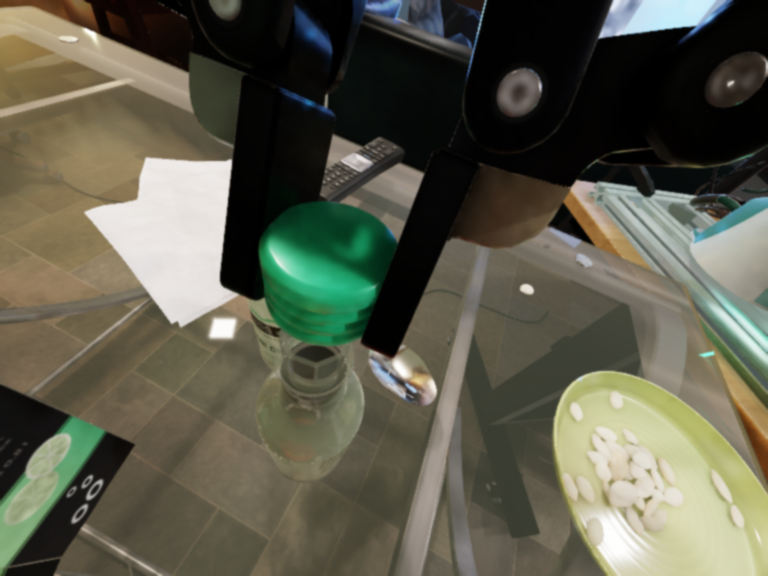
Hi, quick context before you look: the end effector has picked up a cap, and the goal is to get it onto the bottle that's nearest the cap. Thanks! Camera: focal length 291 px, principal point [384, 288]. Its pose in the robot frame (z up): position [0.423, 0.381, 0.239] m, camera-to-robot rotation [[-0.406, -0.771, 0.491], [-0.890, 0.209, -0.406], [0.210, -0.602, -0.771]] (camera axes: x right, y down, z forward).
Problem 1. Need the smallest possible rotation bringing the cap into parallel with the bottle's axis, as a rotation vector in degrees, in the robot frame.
[-1, -1, 0]
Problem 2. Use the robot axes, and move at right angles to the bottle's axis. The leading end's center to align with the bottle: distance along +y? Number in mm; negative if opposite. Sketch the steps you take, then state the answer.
Move right ≈ -1.9 mm, along [-0.36, -0.93, 0.00]
Move to the far side ≈ 1.9 mm, along [0.93, -0.36, 0.00]
y: -1.9 × -0.93 + 1.9 × -0.36 = 1.1 mm
Answer: 1.1
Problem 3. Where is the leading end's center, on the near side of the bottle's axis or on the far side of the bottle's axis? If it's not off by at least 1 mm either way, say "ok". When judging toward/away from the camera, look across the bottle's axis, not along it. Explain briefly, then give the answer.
Leading end at [328, 295], bottle at [317, 333]
Gap along the axis ≈ 21.0 mm
Pushed straight on, it lands at [323, 339]
Its miss has a component of 6.1 px to the near side
Scale that way ≈ 3.18 px/mm
Offset = 6.1 / 3.18 = 1.9 mm
Answer: Near side
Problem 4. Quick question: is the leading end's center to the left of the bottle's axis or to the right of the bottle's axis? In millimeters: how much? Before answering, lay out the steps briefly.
Leading end at [328, 295], bottle at [317, 333]
Gap along the axis ≈ 21.0 mm
Pushed straight on, it lands at [323, 339]
Its miss has a component of 6.9 px right
Scale that way ≈ 3.62 px/mm
Offset = 6.9 / 3.62 = 1.9 mm
Answer: Right, 1.9 mm
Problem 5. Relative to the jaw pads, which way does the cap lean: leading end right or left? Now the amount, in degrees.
Left, 2°
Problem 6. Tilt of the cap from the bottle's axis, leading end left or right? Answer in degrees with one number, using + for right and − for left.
0
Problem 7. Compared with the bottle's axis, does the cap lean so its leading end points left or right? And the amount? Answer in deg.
0°
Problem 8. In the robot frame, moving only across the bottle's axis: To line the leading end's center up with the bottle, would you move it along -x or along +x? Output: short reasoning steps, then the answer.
Move right ≈ -1.9 mm, along [-0.36, -0.93, 0.00]
Move to the far side ≈ 1.9 mm, along [0.93, -0.36, 0.00]
x: -1.9 × -0.36 + 1.9 × 0.93 = 2.5 mm
Answer: +x
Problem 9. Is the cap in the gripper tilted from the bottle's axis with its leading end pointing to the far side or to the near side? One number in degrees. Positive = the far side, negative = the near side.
-1
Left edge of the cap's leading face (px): [267, 290]
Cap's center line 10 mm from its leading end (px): [331, 266]
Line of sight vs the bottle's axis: 29°
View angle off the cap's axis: 37°
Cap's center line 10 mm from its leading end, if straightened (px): [331, 266]
